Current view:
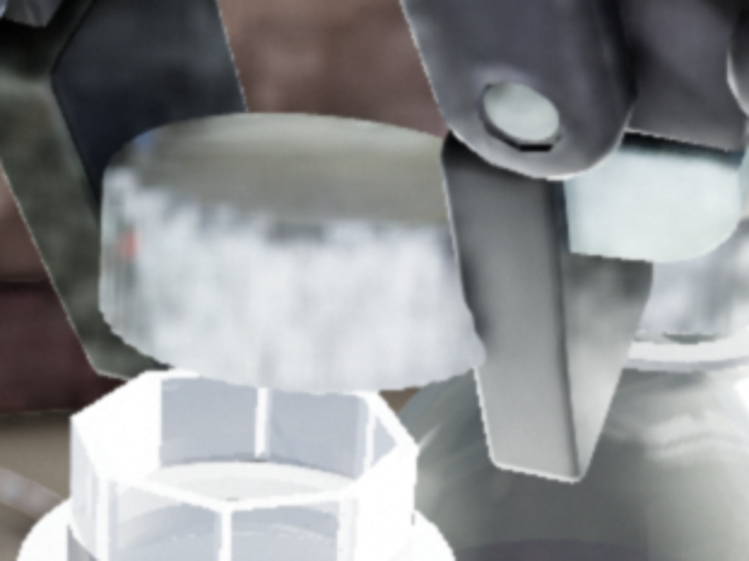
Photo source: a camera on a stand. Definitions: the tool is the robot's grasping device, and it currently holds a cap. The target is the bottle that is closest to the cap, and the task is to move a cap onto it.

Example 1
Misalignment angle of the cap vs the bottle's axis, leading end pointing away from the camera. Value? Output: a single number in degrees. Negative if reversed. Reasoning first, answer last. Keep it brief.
Leading end at (309, 312)
10 mm back along its center line: (317, 184)
If it were straight, that would be at (316, 184)
The difference has a component of 0.8 px away from the camera
At about 4.52 px/mm, that's 0.8 / 4.52 = 0.2 mm
Its top leans asin(0.2 / 10) = 1° that way, so its leading end points towards the camera
Final answer: -1

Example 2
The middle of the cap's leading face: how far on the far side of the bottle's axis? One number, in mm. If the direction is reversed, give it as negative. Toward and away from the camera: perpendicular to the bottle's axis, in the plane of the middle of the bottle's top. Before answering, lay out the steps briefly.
Leading end at (309, 312), bottle at (246, 430)
Gap along the axis ≈ 7.1 mm
Pushed straight on, it lands at (304, 398)
Its miss has a component of 34.0 px away from the camera
Scale that way ≈ 5.9 px/mm
Offset = 34.0 / 5.9 = 5.8 mm
Final answer: 5.8

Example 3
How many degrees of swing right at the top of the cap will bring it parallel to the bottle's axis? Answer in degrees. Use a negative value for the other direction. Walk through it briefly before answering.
Leading end at (309, 312)
10 mm back along its center line: (317, 184)
If it were straight, that would be at (316, 184)
The difference has a component of 1.2 px right
At about 14.11 px/mm, that's 1.2 / 14.11 = 0.1 mm
Its top leans asin(0.1 / 10) = 1° that way, so its leading end points left
Final answer: -1
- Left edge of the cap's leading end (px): (99, 300)
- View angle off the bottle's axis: 64 deg
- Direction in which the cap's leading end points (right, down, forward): [-0.13, 0.92, 0.38]
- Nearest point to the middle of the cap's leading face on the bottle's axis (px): (250, 341)
